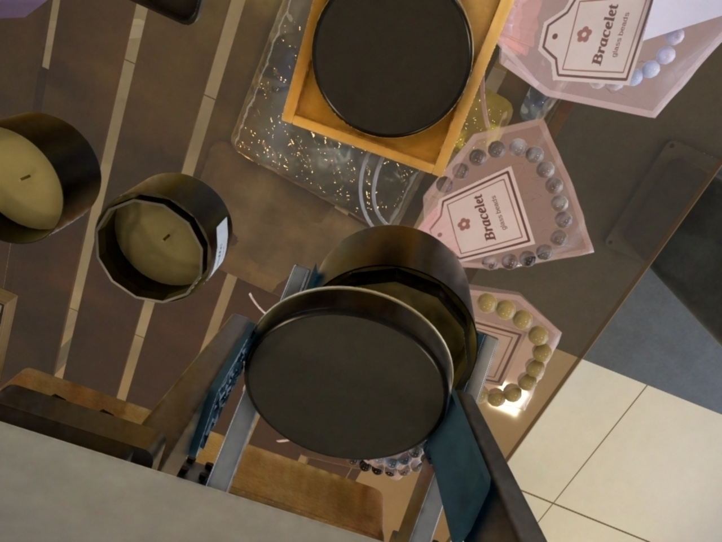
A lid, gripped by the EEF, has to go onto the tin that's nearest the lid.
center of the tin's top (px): [384, 355]
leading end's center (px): [349, 370]
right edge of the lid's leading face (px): [451, 386]
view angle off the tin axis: 33 degrees
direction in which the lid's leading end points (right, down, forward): [0.13, -0.54, 0.83]
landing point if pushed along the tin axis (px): [353, 350]
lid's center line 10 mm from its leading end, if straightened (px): [345, 388]
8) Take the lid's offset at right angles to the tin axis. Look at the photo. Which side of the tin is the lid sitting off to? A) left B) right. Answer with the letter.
A
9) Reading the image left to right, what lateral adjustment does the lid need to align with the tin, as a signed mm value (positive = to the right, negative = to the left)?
+11.2 mm
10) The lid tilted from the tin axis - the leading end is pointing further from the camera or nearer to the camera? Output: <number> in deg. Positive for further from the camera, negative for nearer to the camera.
-9
